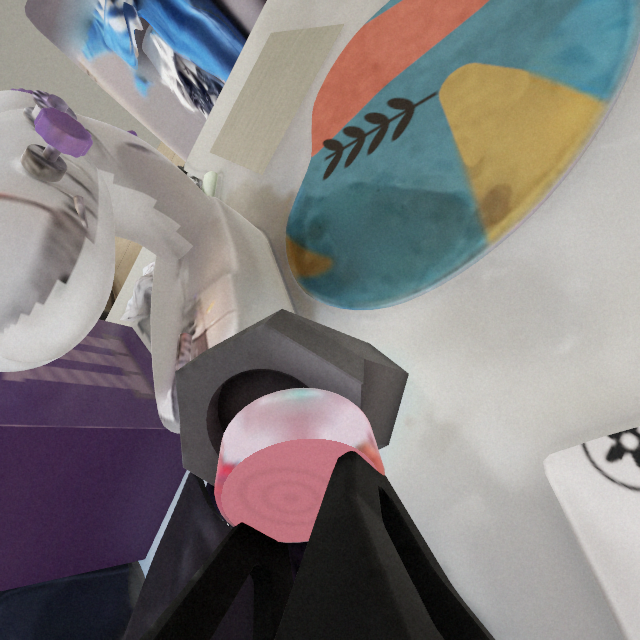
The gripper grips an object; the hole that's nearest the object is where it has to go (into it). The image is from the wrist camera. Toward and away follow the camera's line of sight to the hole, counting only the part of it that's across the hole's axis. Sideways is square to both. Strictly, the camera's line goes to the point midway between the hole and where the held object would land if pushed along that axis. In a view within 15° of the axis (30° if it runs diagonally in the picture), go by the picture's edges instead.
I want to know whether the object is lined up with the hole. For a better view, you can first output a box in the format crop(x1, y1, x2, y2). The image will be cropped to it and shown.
crop(120, 210, 480, 570)
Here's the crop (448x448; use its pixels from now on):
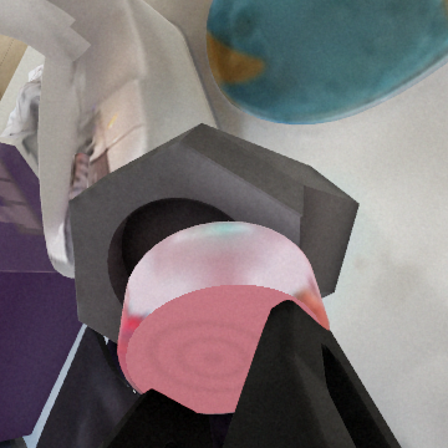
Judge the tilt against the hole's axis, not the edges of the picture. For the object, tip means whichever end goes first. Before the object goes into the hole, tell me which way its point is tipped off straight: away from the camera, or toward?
Toward
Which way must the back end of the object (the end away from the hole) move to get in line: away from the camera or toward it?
Toward it
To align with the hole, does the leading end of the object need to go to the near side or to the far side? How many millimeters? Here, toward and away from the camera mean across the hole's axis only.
12 mm to the far side
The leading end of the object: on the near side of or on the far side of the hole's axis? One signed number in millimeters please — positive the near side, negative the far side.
12
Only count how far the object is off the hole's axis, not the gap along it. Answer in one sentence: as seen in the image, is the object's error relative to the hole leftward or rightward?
Its error is rightward.
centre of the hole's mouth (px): (182, 272)
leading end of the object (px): (221, 291)
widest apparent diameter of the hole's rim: 157 px
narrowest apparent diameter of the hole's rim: 138 px
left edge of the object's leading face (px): (129, 275)
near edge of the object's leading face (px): (260, 222)
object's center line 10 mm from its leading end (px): (224, 324)
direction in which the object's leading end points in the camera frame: [-0.12, -0.48, 0.87]
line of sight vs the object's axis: 47.9°
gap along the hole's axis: 19 mm
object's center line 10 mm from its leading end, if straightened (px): (213, 314)
